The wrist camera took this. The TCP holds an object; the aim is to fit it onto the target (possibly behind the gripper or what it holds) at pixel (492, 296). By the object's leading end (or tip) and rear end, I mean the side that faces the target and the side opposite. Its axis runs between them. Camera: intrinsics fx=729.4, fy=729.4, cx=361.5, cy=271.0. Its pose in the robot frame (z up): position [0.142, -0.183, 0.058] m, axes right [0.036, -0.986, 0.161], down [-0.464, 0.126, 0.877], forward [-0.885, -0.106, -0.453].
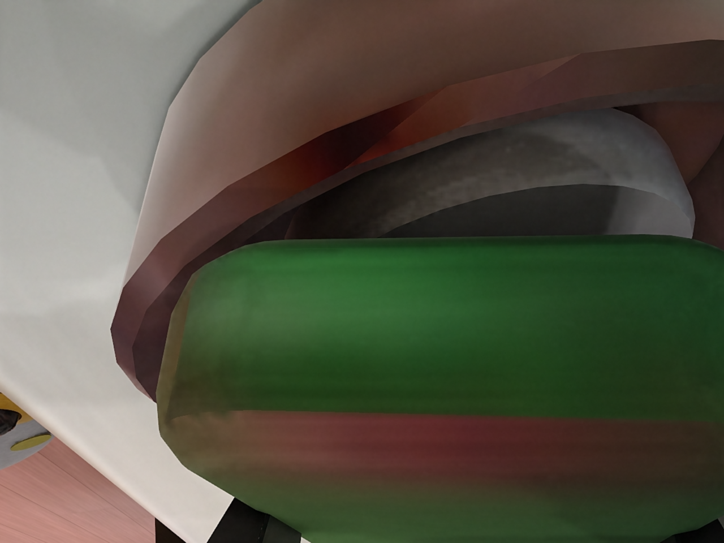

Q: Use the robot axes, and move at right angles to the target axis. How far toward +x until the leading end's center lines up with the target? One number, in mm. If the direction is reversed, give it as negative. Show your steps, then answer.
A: Move to the right ≈ 5.6 mm, along [0.26, -0.96, 0.00]
Move away from the viewer ≈ -0.1 mm, along [-0.96, -0.26, 0.00]
x: 5.6 × 0.26 + -0.1 × -0.96 = 1.6 mm
Answer: 1.6

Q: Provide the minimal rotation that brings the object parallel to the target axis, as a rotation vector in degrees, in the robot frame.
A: [13, 1, 0]

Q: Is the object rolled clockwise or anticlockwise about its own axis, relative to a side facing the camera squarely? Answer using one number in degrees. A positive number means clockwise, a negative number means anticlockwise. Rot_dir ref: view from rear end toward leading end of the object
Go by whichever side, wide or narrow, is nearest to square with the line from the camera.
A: -1

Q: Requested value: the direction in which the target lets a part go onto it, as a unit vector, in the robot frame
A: [0.00, 0.00, -1.00]

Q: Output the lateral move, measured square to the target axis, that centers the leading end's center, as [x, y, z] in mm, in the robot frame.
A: [1.6, -5.3, 0.0]

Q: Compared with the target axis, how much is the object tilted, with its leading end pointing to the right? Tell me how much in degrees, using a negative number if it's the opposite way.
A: 13

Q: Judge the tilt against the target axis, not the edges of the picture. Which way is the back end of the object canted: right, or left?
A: It's canted left.

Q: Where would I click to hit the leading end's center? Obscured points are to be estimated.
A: (467, 394)

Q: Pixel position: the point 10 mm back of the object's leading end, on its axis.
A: (467, 484)

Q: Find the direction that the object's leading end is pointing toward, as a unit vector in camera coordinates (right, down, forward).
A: [0.06, -0.89, 0.45]

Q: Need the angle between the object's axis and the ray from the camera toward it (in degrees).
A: 73

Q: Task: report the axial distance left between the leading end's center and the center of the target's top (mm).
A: 10.9

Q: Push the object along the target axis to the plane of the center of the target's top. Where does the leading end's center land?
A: (447, 307)

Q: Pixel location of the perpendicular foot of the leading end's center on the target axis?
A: (516, 383)
